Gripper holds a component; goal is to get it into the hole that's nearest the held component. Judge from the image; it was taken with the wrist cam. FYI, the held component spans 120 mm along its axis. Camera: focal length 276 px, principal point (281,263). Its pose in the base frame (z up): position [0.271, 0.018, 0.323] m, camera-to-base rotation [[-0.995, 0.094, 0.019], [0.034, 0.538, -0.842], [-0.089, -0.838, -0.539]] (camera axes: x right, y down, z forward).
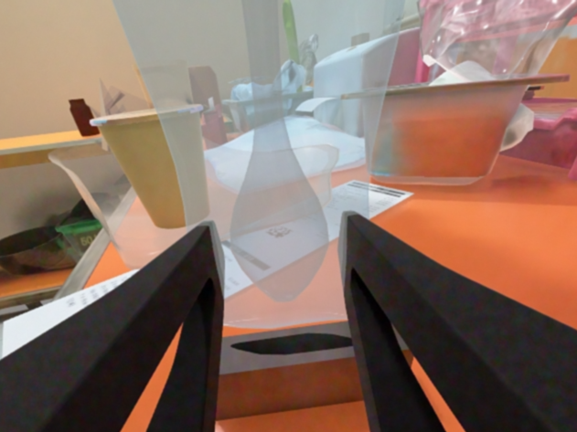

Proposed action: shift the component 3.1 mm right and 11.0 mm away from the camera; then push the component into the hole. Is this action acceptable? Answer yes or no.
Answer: No. Tilt the component's top 3 deg towards the camera, pivoting on its leading end. Then make that move, and guide it straight in.

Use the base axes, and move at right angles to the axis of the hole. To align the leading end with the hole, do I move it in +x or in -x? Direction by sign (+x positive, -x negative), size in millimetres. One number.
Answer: -3.0

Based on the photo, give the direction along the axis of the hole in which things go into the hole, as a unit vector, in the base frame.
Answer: [0.00, 0.00, -1.00]

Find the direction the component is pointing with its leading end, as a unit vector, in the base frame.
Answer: [0.02, 0.05, -1.00]

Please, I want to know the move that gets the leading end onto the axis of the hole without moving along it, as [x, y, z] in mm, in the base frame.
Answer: [-3.0, -11.0, 0.0]

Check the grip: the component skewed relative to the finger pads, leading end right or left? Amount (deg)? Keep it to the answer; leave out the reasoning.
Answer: 0 deg
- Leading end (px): (286,322)
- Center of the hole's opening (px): (297,343)
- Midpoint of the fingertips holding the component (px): (279,234)
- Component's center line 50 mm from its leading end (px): (271,140)
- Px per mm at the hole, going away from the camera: 2.1
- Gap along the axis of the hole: 22.3 mm
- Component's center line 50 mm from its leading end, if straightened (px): (266,143)
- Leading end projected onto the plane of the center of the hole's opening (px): (291,369)
